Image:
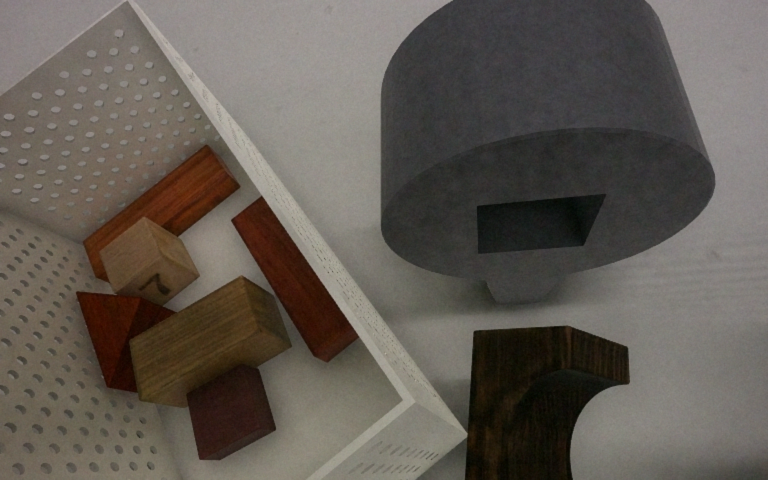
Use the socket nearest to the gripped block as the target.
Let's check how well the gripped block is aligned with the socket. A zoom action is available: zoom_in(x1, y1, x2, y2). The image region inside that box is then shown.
zoom_in(310, 80, 710, 480)
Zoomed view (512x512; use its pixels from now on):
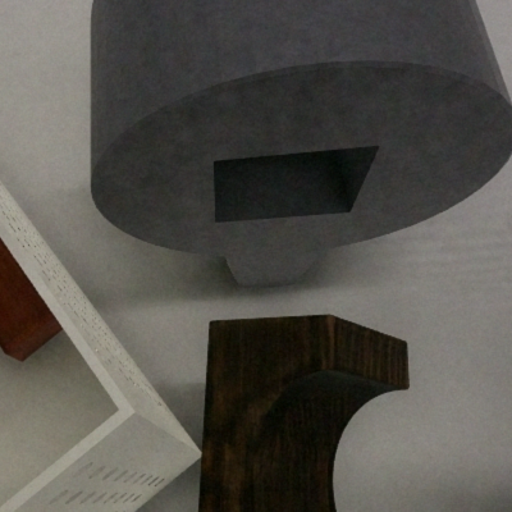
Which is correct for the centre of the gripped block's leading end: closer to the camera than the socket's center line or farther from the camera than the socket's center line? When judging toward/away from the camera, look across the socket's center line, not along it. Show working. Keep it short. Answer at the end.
Leading end at [306, 330], socket at [287, 188]
Gap along the axis ≈ 29.3 mm
Pushed straight in, it lands at [287, 205]
Its miss has a component of 16.5 px farther from the camera
Scale that way ≈ 1.84 px/mm
Offset = 16.5 / 1.84 = 9.0 mm
=> farther
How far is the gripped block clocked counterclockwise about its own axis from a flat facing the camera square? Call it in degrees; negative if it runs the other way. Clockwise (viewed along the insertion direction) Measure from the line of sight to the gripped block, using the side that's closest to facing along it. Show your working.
Across its leading end, its midline runs from [250, 331] to [372, 327]
Square to the camera, that would run from [236, 325] to [381, 335]
So it's rolled about 33° counterclockwise
=> 33
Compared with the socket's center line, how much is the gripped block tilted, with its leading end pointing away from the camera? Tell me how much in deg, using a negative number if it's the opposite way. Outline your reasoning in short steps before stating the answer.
If it were straight, the gripped block would be seen about 77° from end-on
It's seen about 81° from end-on
Its tail end leans 81 - 77 = 4° farther from the camera, so its leading end points closer to the camera
=> -4
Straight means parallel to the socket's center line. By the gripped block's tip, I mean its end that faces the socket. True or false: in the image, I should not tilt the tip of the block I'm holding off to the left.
False
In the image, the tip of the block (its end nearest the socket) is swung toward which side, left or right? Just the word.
right
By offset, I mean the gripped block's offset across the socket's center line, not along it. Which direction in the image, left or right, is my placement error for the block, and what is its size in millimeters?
Left, 0.6 mm
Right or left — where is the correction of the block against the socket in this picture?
Right
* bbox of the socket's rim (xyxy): [213, 145, 380, 222]
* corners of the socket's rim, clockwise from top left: [213, 160], [380, 145], [350, 212], [215, 222]
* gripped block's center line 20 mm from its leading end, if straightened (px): [321, 429]
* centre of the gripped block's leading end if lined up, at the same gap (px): [307, 319]
